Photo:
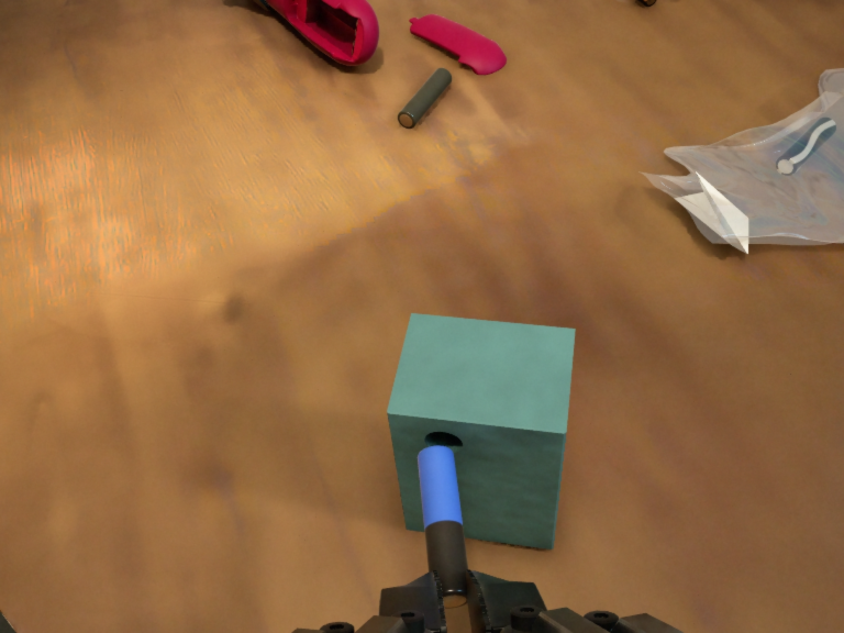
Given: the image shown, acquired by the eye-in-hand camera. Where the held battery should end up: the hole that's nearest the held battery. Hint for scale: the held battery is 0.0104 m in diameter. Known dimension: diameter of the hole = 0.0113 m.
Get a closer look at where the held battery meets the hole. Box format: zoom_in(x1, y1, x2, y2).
zoom_in(310, 380, 530, 600)
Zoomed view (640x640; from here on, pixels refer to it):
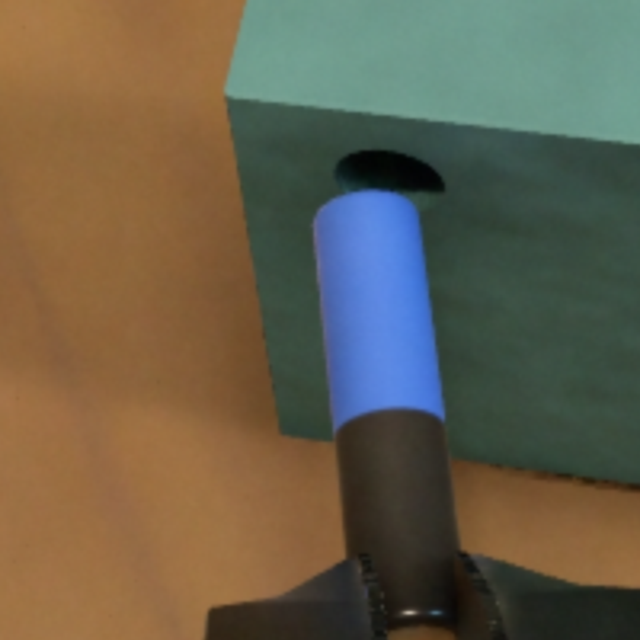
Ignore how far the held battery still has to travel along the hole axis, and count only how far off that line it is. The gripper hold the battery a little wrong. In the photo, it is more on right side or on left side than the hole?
Left side
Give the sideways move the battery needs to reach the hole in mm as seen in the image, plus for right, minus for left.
+2 mm
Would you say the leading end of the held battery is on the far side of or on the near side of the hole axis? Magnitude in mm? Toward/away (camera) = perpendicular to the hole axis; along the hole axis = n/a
3 mm to the near side
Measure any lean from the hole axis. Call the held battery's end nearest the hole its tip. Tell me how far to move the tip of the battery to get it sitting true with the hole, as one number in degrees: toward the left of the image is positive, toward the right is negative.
-15.2°
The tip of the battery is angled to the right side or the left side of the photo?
It is angled to the left side.
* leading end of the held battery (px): (364, 207)
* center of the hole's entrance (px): (389, 181)
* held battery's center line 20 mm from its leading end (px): (385, 391)
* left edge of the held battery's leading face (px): (312, 208)
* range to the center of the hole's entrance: 25.8 cm
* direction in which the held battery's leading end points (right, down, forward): [-0.09, -0.76, 0.65]
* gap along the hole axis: 5 mm
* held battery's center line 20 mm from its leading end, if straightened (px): (328, 389)
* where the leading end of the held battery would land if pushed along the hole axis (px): (372, 164)
